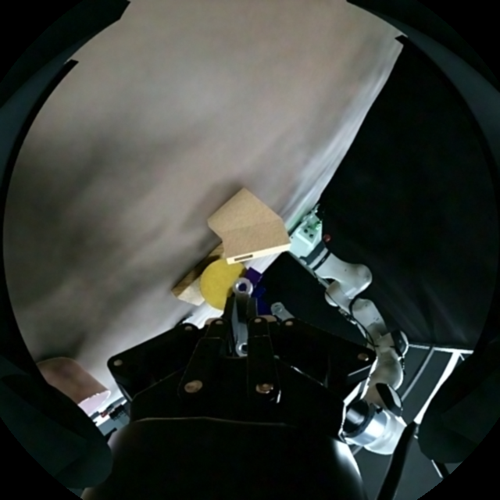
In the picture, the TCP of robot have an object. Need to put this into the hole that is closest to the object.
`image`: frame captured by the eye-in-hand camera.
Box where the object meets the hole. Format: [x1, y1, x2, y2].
[190, 240, 310, 360]
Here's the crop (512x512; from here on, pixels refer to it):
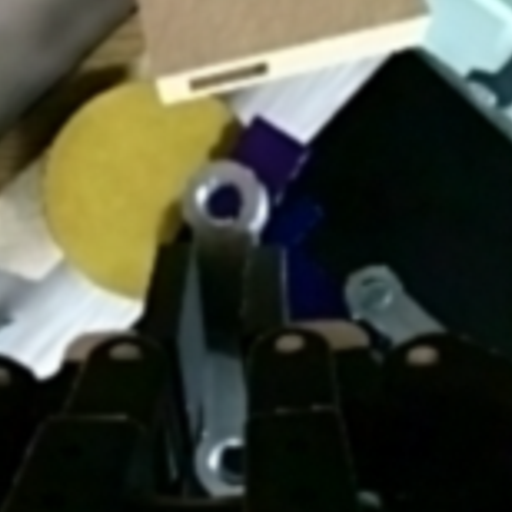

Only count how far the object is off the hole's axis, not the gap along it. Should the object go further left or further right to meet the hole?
right

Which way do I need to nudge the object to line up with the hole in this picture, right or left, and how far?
Right, 5.5 mm

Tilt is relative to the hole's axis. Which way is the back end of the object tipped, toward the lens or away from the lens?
Away from the lens

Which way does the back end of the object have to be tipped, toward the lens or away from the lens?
Toward the lens

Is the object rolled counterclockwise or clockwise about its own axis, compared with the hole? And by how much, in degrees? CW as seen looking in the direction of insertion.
Counterclockwise, 12 degrees

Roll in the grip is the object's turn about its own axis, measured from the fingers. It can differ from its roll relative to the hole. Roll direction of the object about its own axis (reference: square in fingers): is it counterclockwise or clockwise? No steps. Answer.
Counterclockwise

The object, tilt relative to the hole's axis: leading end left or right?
Right

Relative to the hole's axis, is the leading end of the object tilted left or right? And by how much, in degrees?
Right, 11 degrees

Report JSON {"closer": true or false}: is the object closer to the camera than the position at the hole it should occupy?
{"closer": true}

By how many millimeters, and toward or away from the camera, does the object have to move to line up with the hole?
7.0 mm away from the camera.

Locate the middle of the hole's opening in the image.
(228, 77)

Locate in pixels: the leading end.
(222, 162)

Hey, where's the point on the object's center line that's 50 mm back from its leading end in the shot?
(235, 414)

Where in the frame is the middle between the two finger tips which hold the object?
(226, 296)

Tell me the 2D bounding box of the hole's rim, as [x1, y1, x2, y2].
[187, 60, 268, 92]

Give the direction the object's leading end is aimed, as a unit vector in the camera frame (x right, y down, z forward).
[-0.05, -0.96, 0.26]

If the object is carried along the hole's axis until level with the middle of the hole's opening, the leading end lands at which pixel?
(200, 70)
